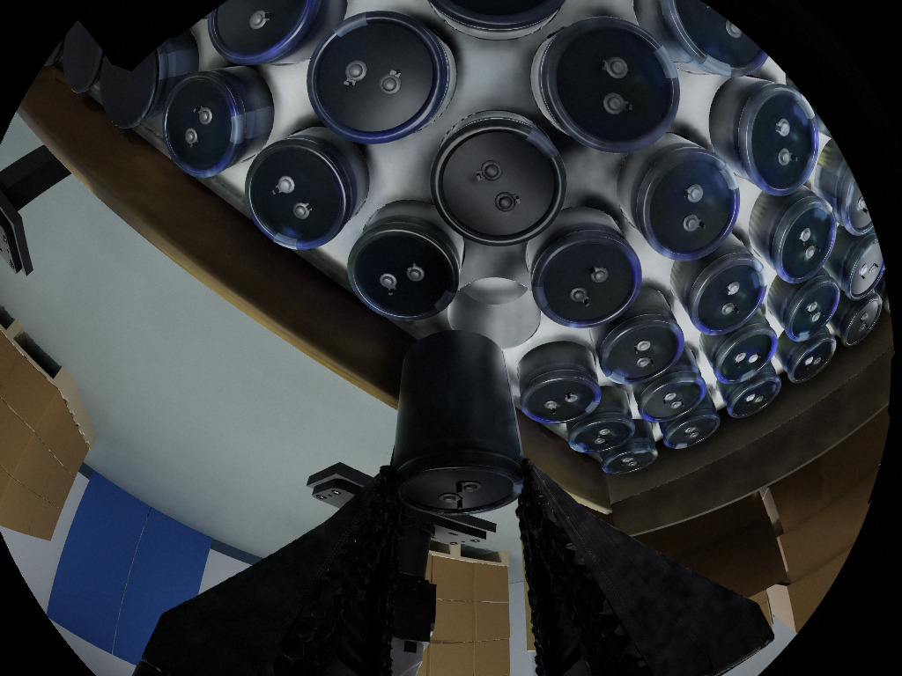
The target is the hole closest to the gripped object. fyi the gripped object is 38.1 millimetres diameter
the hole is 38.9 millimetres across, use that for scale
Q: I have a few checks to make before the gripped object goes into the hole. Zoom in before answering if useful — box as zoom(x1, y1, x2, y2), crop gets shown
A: zoom(270, 240, 650, 620)
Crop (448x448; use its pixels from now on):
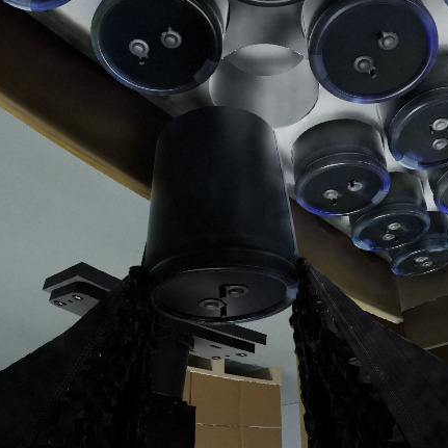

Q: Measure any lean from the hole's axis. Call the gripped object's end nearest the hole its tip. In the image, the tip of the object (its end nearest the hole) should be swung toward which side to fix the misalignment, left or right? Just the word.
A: right

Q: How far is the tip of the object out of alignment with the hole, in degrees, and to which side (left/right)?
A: 7 degrees, left

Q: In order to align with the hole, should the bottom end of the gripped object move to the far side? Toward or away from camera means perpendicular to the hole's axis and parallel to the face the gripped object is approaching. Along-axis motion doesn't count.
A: no

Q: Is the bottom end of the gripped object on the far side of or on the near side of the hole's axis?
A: far side

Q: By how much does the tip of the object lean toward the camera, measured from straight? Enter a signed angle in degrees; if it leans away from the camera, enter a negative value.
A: -2°

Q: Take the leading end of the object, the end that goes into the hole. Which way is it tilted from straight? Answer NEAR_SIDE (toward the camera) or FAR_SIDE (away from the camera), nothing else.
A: FAR_SIDE

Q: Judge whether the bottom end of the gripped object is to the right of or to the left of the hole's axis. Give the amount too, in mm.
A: 14.3 mm left
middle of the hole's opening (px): (264, 90)
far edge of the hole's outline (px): (259, 129)
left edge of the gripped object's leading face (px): (156, 150)
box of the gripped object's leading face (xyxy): [156, 103, 277, 187]
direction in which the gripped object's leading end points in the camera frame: [-0.02, -0.66, 0.75]
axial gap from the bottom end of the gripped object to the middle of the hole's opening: 27.6 mm
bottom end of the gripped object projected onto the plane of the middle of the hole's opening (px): (224, 92)
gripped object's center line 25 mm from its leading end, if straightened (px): (208, 217)
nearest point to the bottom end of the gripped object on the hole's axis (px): (263, 148)
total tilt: 8°
